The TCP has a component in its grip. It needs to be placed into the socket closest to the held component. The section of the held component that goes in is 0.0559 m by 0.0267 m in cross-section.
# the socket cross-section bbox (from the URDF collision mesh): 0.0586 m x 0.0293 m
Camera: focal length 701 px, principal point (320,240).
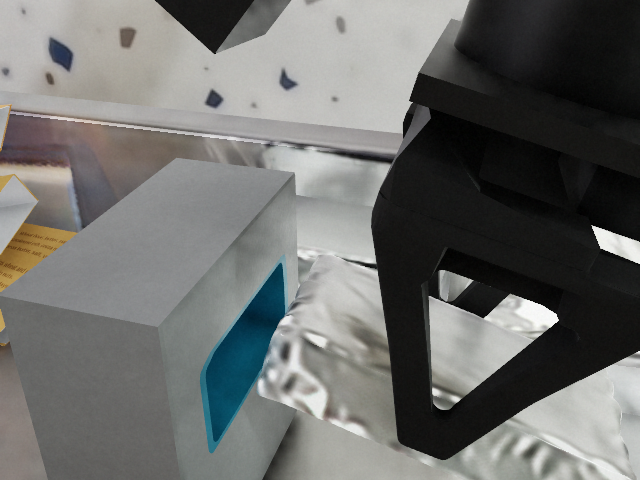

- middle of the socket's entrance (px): (251,345)
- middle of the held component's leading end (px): (286,313)
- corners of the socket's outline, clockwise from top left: (282,257), (285,329), (213,447), (204,365)
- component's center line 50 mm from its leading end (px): (434,376)
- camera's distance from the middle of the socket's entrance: 21.8 cm
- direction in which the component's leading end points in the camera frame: [-0.92, -0.39, 0.07]
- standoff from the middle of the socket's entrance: 7 mm
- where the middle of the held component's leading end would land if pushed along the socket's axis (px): (265,309)
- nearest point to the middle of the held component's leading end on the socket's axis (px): (273,349)

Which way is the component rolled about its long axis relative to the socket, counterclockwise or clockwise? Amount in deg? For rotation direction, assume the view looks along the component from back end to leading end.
clockwise, 7.8°

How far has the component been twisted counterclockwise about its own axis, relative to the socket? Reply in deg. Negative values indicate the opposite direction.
-7.8

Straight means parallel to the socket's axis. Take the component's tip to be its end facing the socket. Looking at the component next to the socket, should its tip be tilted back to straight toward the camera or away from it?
Its tip should be tilted back away from the camera.

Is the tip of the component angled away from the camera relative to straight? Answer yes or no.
no

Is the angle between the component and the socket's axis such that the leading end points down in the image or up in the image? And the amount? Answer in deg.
up, 12.5°

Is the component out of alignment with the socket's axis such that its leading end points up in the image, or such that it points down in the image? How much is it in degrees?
up, 12.5°

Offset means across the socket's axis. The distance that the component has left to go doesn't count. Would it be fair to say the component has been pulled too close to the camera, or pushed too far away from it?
pushed

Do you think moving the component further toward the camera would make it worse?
No

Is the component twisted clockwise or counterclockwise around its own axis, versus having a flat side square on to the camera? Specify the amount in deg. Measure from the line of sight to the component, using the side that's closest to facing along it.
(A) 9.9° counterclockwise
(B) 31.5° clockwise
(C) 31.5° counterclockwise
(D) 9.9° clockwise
C
